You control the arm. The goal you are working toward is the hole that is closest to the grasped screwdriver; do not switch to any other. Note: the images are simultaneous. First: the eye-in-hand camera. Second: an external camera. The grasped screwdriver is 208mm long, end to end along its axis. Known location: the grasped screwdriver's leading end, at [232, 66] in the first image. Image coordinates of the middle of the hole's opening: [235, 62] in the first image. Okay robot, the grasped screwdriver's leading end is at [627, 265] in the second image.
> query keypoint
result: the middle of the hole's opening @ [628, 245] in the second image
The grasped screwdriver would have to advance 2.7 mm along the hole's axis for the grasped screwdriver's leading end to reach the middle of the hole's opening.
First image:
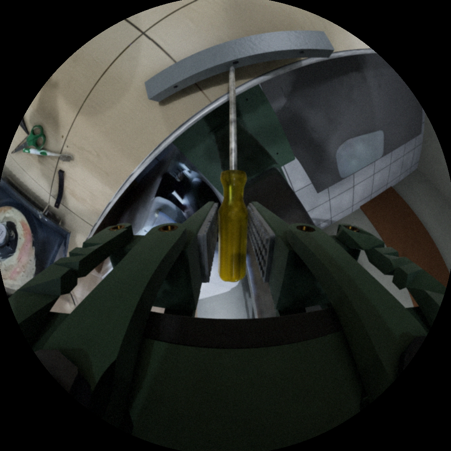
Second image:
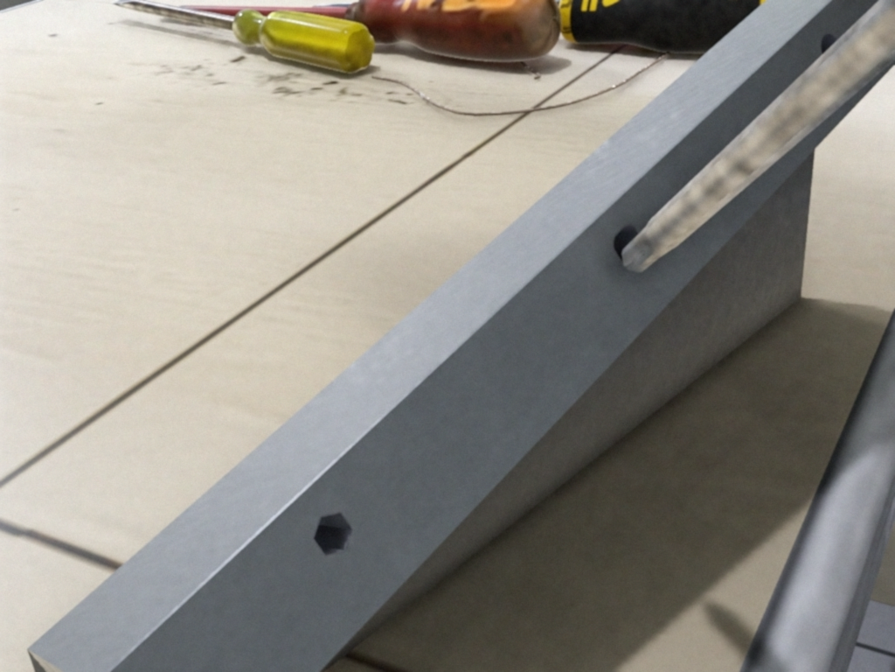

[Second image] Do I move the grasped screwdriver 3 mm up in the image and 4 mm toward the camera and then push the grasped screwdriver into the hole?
Not yet. That move goes the wrong way. Tilt the grasped screwdriver's tail end 15° down in the image and 19° away from the camera, pivoting on its leading end. Shift the grasped screwdriver 3 mm up in the image and 4 mm away from the camera. Then guide it straight in.
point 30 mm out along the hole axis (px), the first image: [244, 84]
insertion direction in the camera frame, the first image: [-0.27, -0.88, -0.39]
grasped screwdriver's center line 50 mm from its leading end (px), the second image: [776, 130]
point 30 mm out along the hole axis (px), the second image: [773, 217]
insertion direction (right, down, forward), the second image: [-0.57, 0.07, 0.82]
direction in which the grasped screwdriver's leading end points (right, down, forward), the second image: [-0.21, 0.27, 0.94]
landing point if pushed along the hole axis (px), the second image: [615, 267]
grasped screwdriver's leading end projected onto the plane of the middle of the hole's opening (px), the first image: [231, 64]

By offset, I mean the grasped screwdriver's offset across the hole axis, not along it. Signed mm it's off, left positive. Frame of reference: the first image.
5 mm

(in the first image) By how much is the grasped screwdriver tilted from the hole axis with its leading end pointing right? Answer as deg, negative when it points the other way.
10
